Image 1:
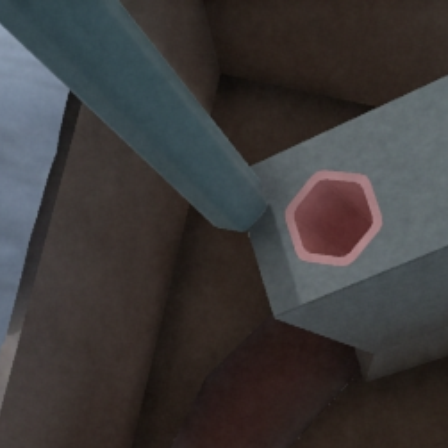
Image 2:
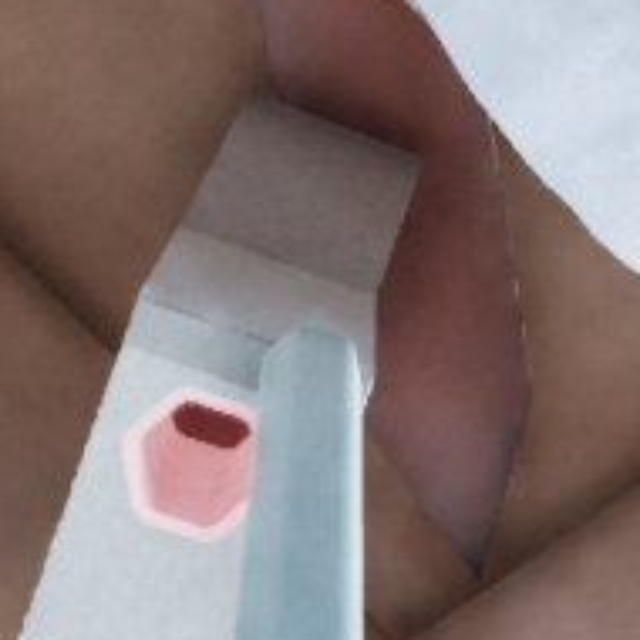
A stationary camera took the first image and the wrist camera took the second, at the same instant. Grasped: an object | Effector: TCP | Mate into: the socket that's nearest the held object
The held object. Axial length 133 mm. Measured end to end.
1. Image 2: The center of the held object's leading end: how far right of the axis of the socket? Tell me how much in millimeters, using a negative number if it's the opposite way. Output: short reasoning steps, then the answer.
Leading end at (311, 370), socket at (197, 464)
Gap along the axis ≈ 2.0 mm
Pushed straight in, it lands at (312, 366)
Its miss has a component of 115.9 px right
Scale that way ≈ 11.54 px/mm
Offset = 115.9 / 11.54 = 10.0 mm
Answer: 10.0
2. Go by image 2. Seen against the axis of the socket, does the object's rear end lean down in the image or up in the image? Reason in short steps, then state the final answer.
Leading end at (311, 370)
50 mm back along its center line: (300, 606)
If it were straight, that would be at (293, 505)
The difference has a component of 103.6 px down in the image
At about 14.4 px/mm, that's 103.6 / 14.4 = 7.2 mm
Its rear end leans asin(7.2 / 50) = 8° that way, so its leading end points up in the image
Answer: Down
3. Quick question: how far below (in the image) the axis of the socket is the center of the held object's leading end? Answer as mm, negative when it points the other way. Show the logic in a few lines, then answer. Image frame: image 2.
Leading end at (311, 370), socket at (197, 464)
Gap along the axis ≈ 2.0 mm
Pushed straight in, it lands at (312, 366)
Its miss has a component of 97.5 px up in the image
Scale that way ≈ 11.31 px/mm
Offset = 97.5 / 11.31 = 8.6 mm
Answer: -8.6
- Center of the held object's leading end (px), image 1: (237, 203)
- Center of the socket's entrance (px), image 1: (332, 217)
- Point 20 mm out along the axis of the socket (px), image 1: (271, 170)
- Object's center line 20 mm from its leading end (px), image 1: (176, 136)
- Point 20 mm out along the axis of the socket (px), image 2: (180, 518)
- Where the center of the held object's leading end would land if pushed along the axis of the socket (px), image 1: (244, 207)
